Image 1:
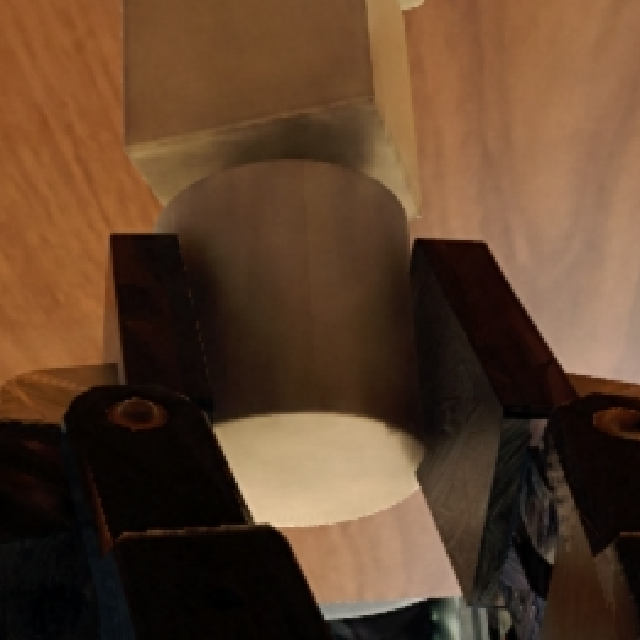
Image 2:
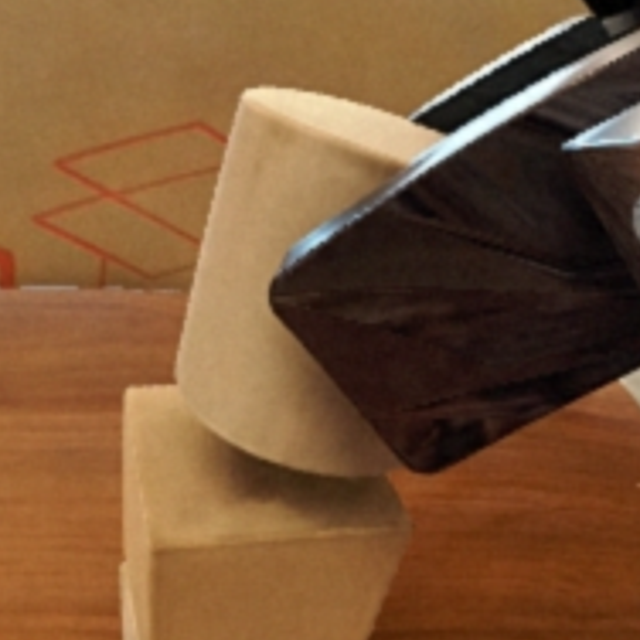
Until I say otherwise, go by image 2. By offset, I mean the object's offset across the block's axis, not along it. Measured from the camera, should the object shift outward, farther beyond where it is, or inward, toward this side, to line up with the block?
Inward
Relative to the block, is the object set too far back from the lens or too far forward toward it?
Too far back from the lens, 0.8 mm.
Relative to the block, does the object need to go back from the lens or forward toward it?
Forward toward the lens, 0.8 mm.
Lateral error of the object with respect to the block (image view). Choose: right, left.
Right
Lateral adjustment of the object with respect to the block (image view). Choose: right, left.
Left
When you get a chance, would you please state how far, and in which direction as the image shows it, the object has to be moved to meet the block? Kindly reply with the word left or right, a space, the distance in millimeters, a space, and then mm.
left 3.8 mm
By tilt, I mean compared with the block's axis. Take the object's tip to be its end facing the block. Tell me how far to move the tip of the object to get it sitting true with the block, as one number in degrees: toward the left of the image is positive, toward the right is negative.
-5.6°
